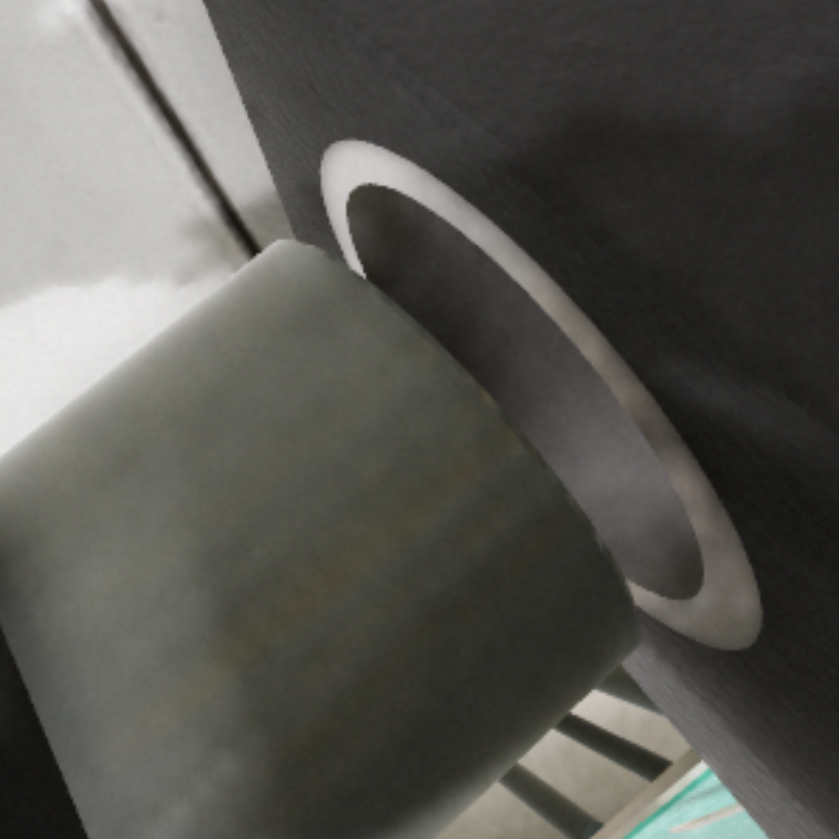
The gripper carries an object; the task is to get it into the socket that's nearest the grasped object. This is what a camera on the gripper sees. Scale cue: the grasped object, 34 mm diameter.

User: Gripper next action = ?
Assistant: Tilt the object's tail end 4 degrees up in the image and 2 degrees away from the camera, pivoting on its leading end. Move the object 2 mm away from the camera. Then push it straight in.
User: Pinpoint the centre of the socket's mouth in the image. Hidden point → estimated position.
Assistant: [492, 384]
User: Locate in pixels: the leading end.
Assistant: [431, 431]
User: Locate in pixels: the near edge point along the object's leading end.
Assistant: [487, 388]
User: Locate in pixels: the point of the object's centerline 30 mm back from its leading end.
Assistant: [81, 730]
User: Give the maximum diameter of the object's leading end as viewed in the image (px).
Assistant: 541 px
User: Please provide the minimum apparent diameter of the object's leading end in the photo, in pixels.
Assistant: 108 px
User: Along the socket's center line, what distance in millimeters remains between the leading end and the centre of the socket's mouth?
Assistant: 6 mm
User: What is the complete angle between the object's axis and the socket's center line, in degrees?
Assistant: 4 degrees
